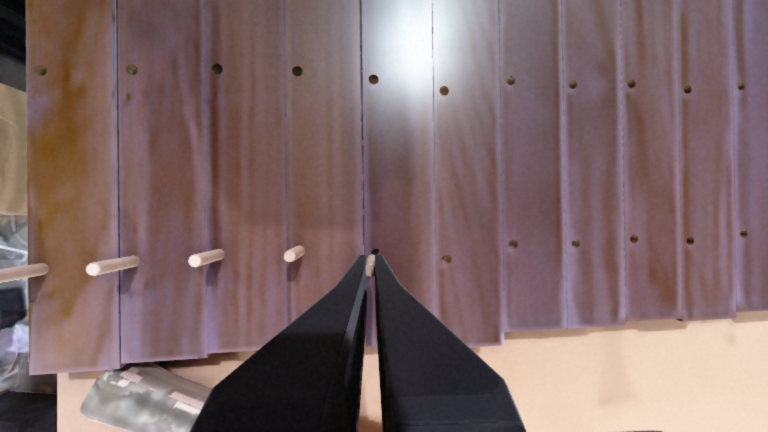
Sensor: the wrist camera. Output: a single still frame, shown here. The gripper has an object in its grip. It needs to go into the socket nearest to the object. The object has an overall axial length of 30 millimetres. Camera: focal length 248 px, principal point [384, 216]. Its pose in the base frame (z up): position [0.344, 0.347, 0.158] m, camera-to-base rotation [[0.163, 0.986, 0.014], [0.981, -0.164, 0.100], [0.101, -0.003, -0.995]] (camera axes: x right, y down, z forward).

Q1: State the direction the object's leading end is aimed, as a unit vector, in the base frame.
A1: [0.03, 0.07, -1.00]

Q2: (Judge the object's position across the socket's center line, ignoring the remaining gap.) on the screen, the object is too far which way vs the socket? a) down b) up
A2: a

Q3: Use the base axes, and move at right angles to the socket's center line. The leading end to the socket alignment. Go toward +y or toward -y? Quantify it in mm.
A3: +y, 2.9 mm

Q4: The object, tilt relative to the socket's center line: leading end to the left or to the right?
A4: Right

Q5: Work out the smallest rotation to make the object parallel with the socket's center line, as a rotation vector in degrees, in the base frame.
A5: [-4, 2, 0]
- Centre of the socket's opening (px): [376, 253]
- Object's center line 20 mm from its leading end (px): [371, 266]
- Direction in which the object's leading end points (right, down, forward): [-0.03, 0.02, 1.00]
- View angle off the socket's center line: 9°

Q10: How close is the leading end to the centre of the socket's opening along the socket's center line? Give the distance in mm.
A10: Can't tell exactly from nearly end-on: probably 0 to 5 mm. A look from the side would settle it.
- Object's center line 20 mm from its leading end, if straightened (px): [374, 267]
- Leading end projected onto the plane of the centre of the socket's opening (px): [371, 258]
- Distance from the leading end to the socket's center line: 3.7 mm
